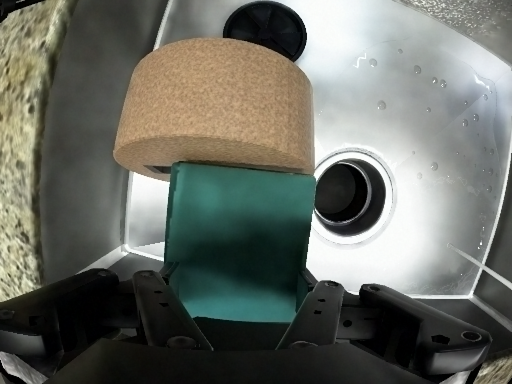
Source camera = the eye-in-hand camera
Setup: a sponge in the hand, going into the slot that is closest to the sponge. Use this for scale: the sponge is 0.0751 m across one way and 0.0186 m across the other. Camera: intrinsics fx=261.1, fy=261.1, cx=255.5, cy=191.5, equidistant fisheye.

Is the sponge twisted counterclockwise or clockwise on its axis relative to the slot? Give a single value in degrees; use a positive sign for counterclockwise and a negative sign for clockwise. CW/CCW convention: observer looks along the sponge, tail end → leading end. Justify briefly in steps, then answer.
Across its leading end, its midline runs from (178, 161) to (314, 175)
Matched to the slot, that would run from (178, 161) to (315, 175)
So it's rolled about 1° clockwise
Answer: -1
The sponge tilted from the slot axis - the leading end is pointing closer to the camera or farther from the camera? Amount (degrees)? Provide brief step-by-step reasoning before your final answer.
If it were straight, the sponge would be seen about 75° from end-on
It's seen about 84° from end-on
Its tail end leans 84 - 75 = 9° farther from the camera, so its leading end points closer to the camera
Answer: 9 deg closer
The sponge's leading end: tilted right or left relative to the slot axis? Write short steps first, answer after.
Leading end at (245, 167)
50 mm back along its center line: (236, 260)
If it were straight, that would be at (239, 264)
The difference has a component of 2.7 px left
At about 1.92 px/mm, that's 2.7 / 1.92 = 1.4 mm
Its tail end leans asin(1.4 / 50) = 2° that way, so its leading end points right
Answer: right
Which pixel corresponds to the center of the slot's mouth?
(213, 172)
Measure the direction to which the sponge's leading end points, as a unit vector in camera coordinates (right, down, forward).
[0.10, -0.99, 0.01]
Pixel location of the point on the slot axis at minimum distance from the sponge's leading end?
(212, 176)
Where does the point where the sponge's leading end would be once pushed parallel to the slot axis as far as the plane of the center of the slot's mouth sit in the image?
(246, 162)
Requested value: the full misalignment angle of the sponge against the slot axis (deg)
9
